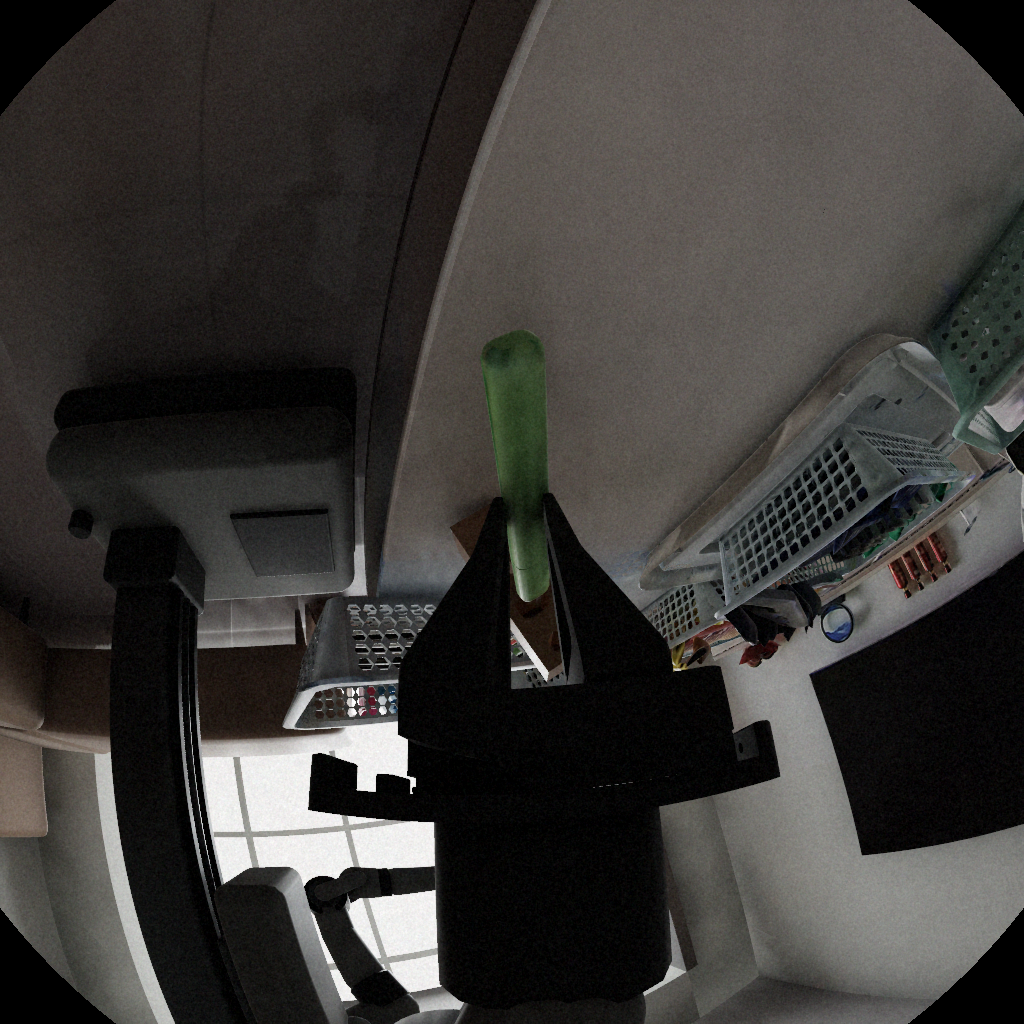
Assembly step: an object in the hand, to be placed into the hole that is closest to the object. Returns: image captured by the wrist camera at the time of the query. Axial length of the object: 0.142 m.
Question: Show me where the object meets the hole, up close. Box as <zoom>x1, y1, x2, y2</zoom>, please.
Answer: <zoom>480, 520, 610, 650</zoom>
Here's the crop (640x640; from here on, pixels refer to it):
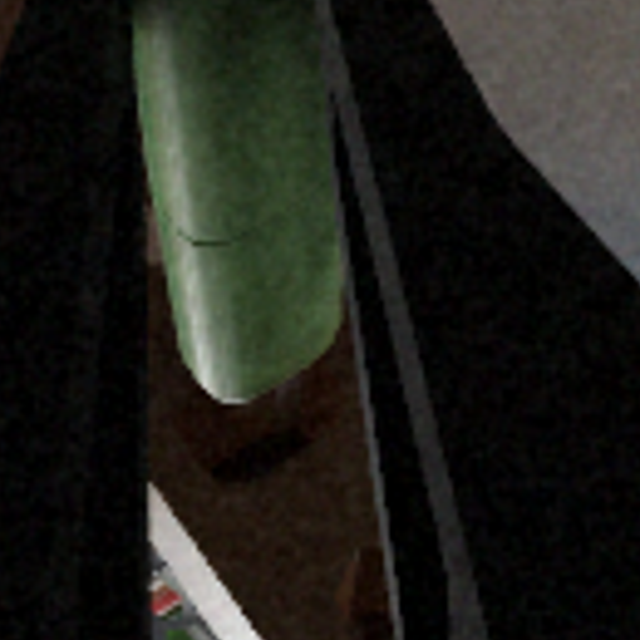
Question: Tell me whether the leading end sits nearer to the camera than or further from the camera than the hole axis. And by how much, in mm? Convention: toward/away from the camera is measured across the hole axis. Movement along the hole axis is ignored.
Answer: 0.0 mm
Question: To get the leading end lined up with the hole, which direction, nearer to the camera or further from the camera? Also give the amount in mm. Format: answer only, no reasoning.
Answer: 0.0 mm
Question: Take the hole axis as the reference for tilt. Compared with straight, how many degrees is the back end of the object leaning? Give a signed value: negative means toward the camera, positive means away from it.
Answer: +5°
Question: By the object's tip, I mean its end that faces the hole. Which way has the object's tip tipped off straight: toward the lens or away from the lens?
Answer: Toward the lens, by 5°.
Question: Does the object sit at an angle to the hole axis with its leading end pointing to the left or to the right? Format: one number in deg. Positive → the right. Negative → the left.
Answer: 1
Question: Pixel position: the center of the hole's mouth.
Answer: [261, 411]
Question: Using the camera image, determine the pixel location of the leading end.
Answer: [262, 351]
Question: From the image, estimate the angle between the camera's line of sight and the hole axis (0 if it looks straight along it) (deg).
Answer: 18
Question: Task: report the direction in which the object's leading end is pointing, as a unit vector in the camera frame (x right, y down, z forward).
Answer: [0.07, 0.57, 0.82]
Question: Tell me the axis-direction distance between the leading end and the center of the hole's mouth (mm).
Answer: 19.7
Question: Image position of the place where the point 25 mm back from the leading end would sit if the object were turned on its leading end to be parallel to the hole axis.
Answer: [260, 259]
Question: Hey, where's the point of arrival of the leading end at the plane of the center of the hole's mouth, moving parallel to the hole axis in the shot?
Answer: [262, 411]
